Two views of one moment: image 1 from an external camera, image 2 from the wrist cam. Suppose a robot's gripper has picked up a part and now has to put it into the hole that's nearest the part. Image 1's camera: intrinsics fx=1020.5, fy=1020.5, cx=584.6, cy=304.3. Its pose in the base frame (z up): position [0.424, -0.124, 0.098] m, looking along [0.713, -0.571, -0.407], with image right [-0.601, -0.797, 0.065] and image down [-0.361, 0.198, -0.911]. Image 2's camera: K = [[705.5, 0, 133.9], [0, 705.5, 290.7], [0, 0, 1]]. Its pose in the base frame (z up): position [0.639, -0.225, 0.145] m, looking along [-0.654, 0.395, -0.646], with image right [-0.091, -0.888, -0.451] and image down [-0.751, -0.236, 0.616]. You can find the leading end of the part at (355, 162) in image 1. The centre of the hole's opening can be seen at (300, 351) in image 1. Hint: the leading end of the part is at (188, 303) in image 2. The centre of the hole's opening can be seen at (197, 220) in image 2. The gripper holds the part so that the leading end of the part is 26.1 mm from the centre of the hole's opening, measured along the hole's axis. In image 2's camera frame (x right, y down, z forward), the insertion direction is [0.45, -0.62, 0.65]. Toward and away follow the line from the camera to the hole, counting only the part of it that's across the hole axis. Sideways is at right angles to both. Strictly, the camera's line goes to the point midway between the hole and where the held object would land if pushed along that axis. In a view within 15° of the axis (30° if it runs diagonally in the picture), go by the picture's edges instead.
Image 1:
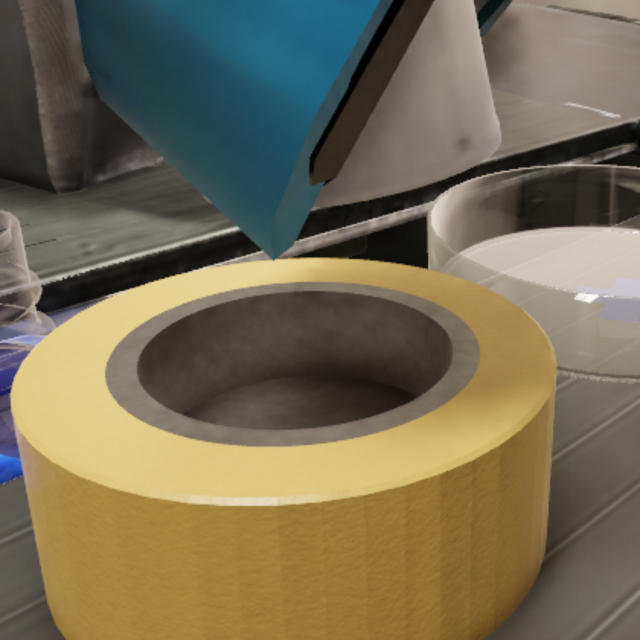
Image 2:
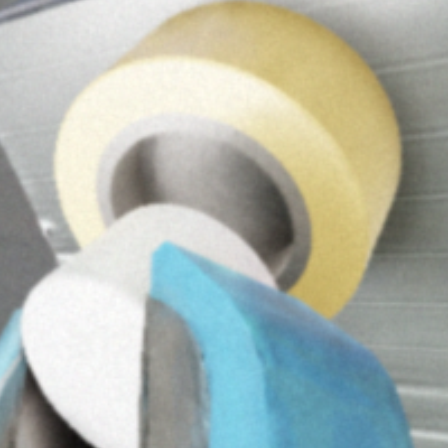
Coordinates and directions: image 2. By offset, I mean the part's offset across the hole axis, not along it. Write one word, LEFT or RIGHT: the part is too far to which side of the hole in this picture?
RIGHT
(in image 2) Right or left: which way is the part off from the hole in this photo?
It's off to the right.
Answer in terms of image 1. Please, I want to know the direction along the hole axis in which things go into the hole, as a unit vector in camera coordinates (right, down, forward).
[-0.07, 0.91, 0.41]
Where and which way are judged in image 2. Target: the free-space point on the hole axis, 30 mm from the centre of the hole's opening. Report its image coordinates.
(134, 307)
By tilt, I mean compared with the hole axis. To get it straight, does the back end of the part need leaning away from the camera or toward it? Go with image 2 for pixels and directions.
Away from the camera
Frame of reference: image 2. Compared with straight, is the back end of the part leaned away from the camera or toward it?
Toward the camera
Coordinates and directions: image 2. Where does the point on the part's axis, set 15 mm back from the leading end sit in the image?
(142, 345)
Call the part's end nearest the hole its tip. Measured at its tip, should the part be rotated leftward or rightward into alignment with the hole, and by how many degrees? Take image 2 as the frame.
Leftward, 11°
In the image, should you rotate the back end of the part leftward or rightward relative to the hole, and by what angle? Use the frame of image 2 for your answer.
Rightward, 11°
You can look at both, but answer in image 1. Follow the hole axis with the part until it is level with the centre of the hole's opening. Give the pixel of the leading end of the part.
(360, 334)
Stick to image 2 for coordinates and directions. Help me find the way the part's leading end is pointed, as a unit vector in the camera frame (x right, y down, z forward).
[0.58, -0.48, 0.66]
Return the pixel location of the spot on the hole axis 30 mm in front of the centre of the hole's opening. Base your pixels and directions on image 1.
(289, 144)
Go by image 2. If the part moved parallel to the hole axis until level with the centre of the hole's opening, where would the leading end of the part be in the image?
(238, 225)
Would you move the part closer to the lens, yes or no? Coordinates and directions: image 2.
No
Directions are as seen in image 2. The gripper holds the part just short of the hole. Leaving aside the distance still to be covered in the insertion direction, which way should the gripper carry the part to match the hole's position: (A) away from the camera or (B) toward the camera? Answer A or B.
A
